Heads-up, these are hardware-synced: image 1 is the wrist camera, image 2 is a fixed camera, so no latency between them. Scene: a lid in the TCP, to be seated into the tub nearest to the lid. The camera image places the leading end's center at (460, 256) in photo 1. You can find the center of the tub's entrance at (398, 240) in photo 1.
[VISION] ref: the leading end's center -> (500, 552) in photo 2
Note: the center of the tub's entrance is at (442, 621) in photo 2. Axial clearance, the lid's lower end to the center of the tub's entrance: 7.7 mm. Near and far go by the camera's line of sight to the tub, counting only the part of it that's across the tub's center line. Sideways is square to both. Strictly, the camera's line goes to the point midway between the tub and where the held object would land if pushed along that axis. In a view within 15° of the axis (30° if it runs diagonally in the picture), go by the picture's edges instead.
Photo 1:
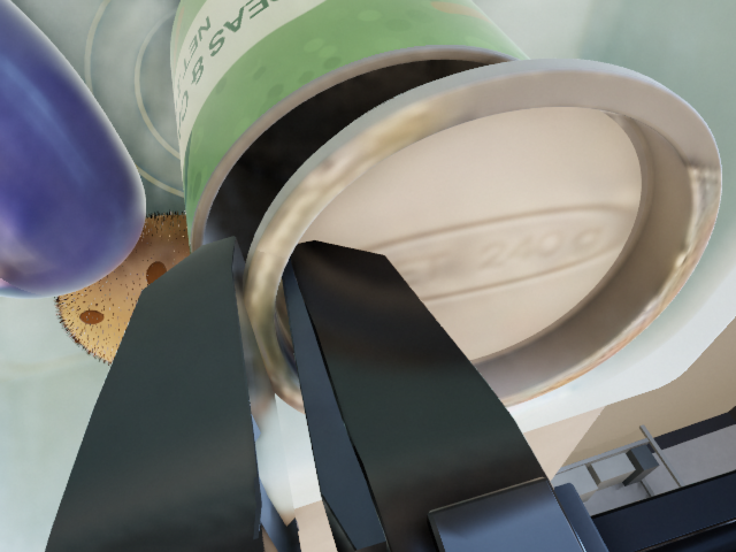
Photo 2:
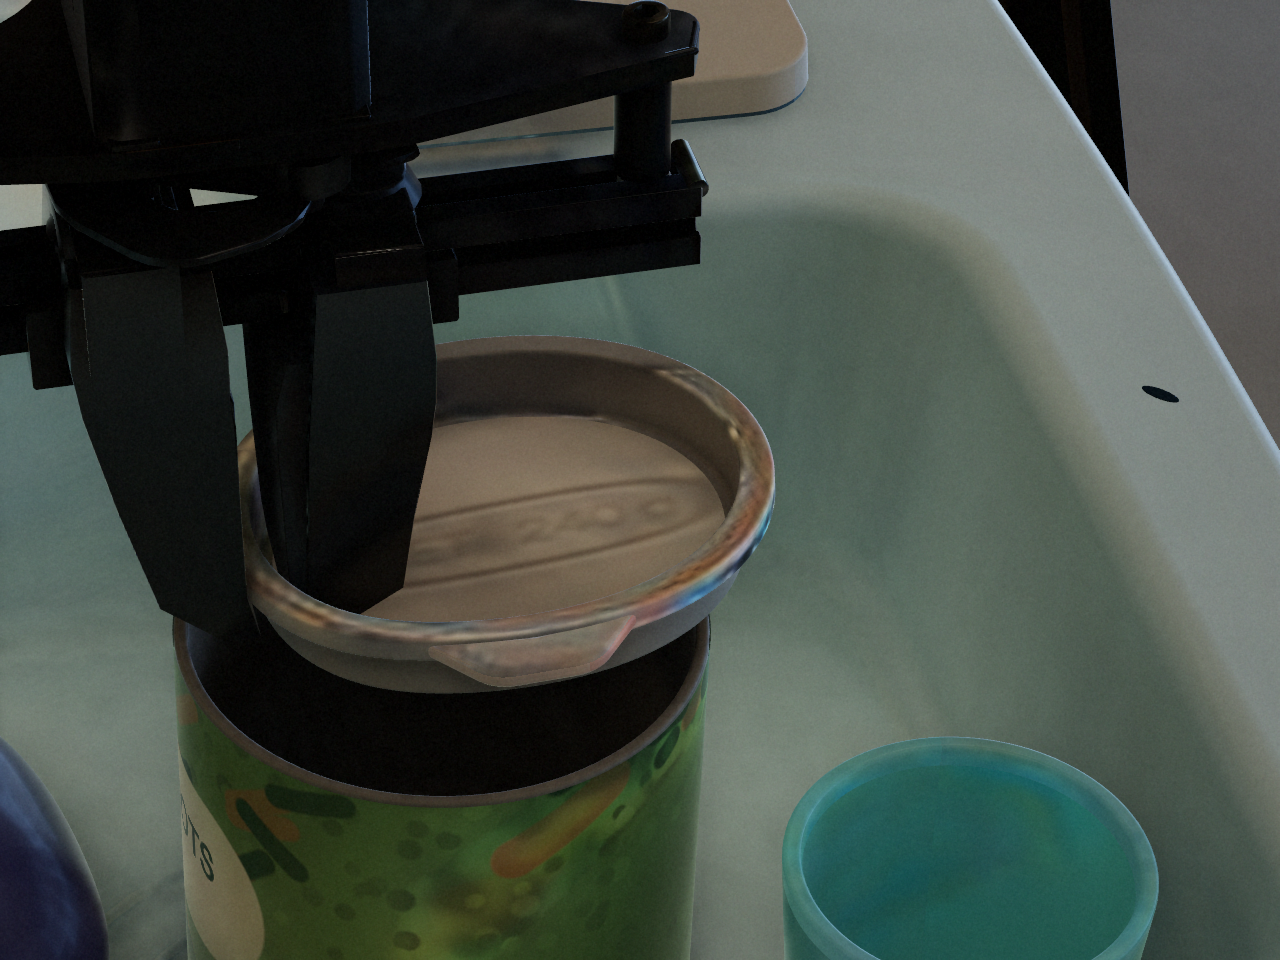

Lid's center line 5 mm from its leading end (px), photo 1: (472, 279)
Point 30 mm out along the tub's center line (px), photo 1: (479, 410)
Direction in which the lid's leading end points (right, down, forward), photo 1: [-0.21, -0.68, 0.70]
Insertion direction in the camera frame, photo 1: [-0.30, -0.73, 0.62]
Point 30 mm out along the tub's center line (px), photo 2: (447, 416)
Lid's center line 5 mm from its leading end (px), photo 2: (497, 517)
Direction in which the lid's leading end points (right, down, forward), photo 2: [0.06, 0.83, 0.56]
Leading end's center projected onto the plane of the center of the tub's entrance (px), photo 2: (499, 603)
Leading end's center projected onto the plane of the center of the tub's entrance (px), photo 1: (441, 221)

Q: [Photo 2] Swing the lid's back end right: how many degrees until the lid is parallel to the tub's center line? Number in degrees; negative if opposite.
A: 6

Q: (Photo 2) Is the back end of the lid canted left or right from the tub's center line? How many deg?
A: 6° left

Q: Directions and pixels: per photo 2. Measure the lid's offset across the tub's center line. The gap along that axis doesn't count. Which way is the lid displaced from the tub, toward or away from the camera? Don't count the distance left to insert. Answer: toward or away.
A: away

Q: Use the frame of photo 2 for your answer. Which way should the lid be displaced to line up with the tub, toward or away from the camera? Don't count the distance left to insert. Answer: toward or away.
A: toward

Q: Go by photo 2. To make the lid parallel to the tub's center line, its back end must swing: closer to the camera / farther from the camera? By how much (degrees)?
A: 5° closer

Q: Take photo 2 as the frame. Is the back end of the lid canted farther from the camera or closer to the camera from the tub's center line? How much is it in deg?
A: 5° farther
